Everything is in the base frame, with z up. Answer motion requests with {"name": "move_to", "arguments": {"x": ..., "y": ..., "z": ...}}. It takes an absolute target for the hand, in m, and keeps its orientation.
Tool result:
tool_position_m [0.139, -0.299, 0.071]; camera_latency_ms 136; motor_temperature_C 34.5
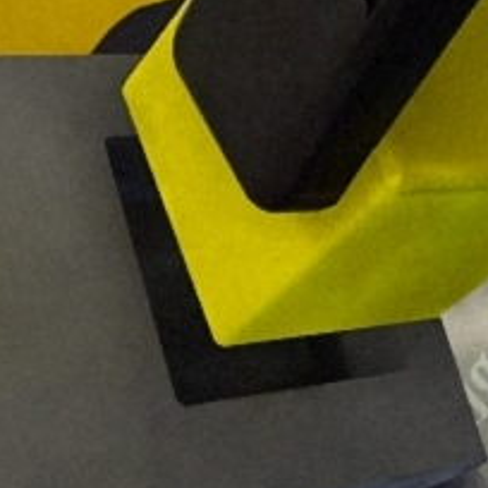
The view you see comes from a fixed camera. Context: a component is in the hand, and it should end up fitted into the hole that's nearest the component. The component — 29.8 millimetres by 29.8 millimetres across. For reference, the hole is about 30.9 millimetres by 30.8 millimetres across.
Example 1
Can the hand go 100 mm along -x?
{"name": "move_to", "arguments": {"x": 0.039, "y": -0.299, "z": 0.071}}
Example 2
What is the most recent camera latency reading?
136 ms
